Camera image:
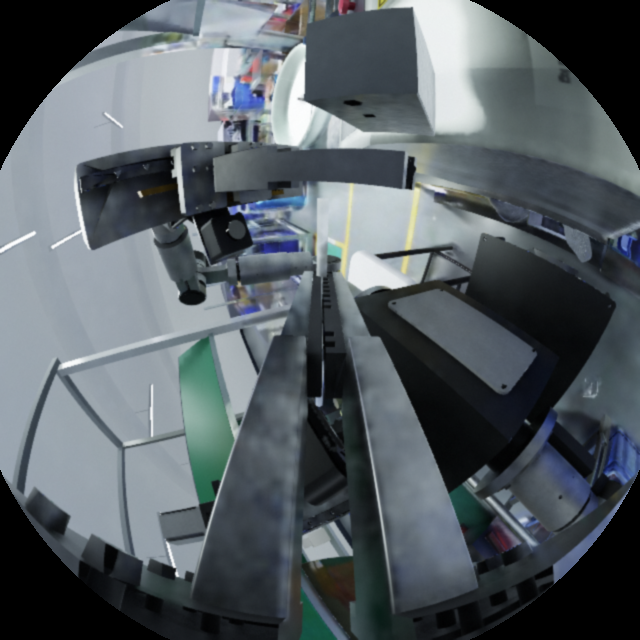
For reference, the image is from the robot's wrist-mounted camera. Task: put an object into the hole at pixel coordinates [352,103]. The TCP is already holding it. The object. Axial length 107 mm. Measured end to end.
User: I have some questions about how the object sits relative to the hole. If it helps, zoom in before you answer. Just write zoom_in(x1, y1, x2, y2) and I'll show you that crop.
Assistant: zoom_in(200, 80, 430, 310)
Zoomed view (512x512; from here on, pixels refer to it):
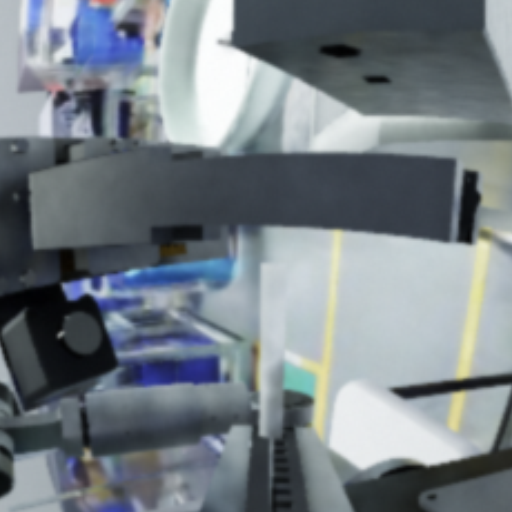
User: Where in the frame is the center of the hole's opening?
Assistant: (340, 51)
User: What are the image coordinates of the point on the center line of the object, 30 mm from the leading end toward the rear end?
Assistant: (270, 442)
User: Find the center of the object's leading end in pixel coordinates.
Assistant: (274, 263)
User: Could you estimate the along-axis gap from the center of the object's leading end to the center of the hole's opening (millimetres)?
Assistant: 34.8 mm
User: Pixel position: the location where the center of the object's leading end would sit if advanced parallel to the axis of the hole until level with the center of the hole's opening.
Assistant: (278, 47)
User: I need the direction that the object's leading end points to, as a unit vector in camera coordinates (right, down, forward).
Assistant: [0.01, -0.83, -0.56]
